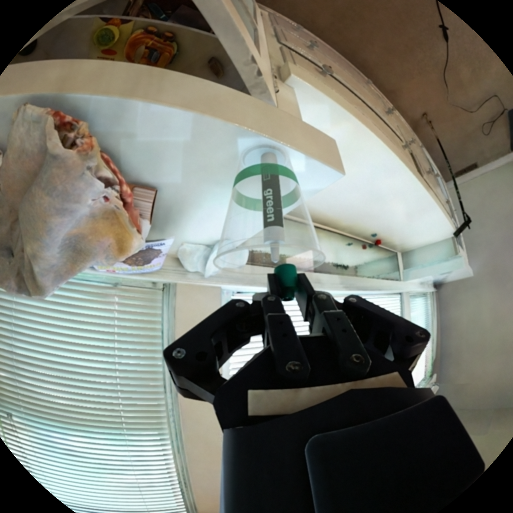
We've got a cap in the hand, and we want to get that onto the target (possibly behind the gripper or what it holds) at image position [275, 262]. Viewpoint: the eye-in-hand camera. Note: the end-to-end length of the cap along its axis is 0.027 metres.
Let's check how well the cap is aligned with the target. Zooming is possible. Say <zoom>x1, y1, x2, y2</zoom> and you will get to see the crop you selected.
<zoom>240, 240, 340, 340</zoom>
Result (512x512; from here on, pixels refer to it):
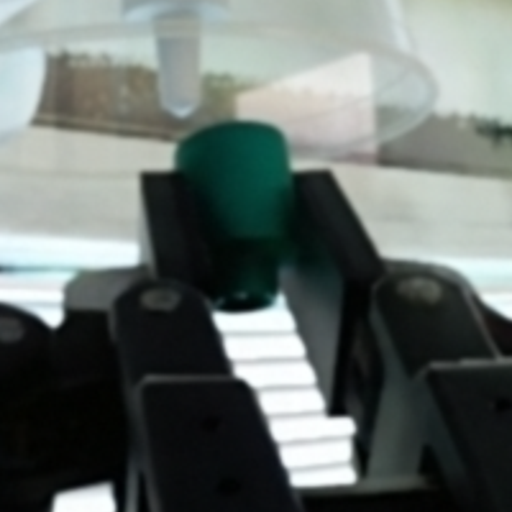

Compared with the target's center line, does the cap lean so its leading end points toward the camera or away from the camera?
Away

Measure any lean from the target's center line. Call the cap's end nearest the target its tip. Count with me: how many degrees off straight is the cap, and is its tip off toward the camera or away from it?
17.1 degrees, away from the camera.

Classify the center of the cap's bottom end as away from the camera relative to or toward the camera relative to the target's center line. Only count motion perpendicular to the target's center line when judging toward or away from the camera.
Away
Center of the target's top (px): (181, 113)
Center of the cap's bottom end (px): (229, 145)
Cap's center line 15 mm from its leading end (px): (237, 231)
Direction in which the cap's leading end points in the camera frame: [-0.02, -0.84, 0.55]
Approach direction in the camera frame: [-0.02, -0.96, 0.28]
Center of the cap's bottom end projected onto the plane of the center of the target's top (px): (227, 117)
